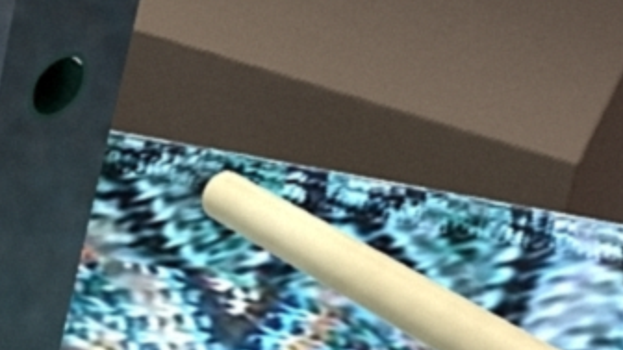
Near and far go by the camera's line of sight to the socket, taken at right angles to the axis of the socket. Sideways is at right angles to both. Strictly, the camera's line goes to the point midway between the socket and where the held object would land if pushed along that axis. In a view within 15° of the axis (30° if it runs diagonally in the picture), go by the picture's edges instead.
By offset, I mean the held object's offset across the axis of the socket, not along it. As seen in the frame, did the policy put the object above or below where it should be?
Above
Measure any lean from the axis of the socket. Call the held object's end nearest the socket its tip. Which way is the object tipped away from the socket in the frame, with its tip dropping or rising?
dropping
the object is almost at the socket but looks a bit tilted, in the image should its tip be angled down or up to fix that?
its tip should be angled up.
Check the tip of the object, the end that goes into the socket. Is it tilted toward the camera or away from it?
Away from it
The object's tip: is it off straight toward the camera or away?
Away, by 11°.
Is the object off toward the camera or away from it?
toward
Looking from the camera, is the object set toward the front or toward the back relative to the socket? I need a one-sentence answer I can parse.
It is set toward the front.
